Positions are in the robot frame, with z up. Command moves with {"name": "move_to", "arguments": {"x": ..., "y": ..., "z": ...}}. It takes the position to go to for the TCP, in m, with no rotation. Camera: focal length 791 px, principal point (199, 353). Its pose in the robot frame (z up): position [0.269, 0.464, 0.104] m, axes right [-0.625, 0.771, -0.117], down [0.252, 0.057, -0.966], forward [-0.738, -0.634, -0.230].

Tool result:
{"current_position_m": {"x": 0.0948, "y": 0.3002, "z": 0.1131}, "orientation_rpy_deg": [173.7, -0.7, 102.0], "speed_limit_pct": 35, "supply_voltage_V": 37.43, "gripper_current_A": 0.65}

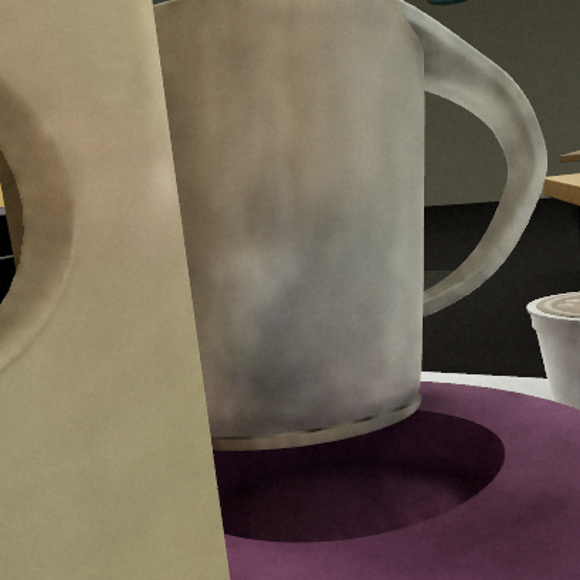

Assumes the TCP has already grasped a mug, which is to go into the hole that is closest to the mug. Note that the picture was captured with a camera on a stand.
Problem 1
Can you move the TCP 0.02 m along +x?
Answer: {"name": "move_to", "arguments": {"x": 0.1148, "y": 0.3002, "z": 0.1131}}
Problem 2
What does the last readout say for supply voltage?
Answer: 37.43 V
